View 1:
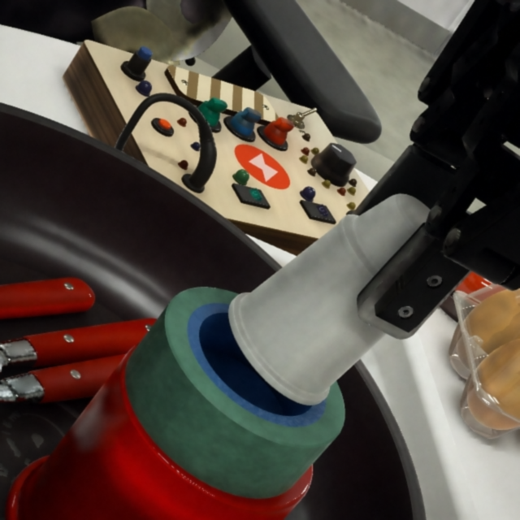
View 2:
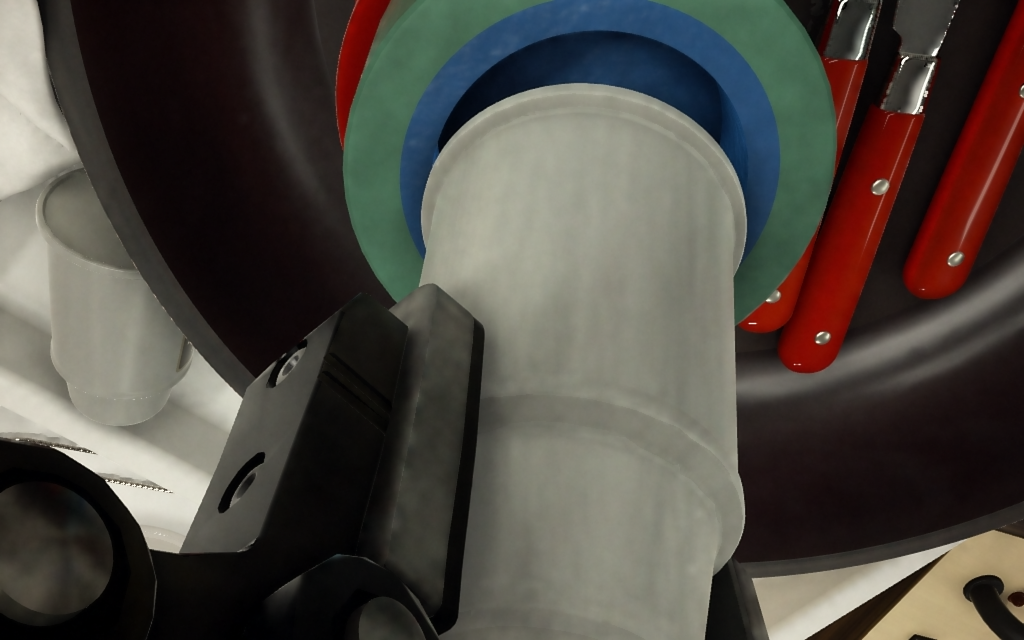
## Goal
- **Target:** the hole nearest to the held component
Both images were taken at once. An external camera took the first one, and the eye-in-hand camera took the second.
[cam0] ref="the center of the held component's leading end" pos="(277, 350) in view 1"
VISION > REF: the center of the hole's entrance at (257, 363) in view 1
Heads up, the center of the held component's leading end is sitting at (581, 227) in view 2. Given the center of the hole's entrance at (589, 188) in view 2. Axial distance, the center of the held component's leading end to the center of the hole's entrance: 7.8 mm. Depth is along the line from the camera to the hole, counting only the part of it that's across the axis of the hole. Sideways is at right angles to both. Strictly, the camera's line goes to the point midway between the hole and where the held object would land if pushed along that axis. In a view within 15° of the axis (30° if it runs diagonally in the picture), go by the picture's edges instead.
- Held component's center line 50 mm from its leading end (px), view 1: (381, 261)
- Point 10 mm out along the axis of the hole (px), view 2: (595, 220)
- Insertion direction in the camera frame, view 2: [-0.02, -0.58, 0.82]
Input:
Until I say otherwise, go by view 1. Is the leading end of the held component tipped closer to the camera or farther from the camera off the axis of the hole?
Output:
Closer
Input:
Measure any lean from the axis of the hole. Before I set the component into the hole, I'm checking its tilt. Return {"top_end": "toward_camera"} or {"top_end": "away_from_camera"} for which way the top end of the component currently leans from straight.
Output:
{"top_end": "away_from_camera"}
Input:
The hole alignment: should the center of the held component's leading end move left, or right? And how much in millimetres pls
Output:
Left, 2.4 mm
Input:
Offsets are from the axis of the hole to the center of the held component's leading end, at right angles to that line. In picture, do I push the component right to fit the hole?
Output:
No
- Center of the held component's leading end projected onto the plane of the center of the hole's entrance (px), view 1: (264, 365)
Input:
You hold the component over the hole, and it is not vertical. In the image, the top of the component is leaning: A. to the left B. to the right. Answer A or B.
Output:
B
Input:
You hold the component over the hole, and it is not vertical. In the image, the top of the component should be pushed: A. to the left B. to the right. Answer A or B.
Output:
A
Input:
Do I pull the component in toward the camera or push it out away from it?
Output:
Pull it in toward the camera, 1.7 mm.
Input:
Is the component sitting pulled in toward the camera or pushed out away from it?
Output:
Pushed out away from the camera, 1.7 mm.
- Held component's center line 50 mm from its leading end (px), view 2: (555, 510)
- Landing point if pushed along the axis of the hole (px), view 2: (577, 202)
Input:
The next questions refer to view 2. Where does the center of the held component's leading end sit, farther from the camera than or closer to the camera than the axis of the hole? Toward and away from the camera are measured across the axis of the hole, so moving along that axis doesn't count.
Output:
Farther
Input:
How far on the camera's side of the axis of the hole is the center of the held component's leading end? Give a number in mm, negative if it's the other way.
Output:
-1.9
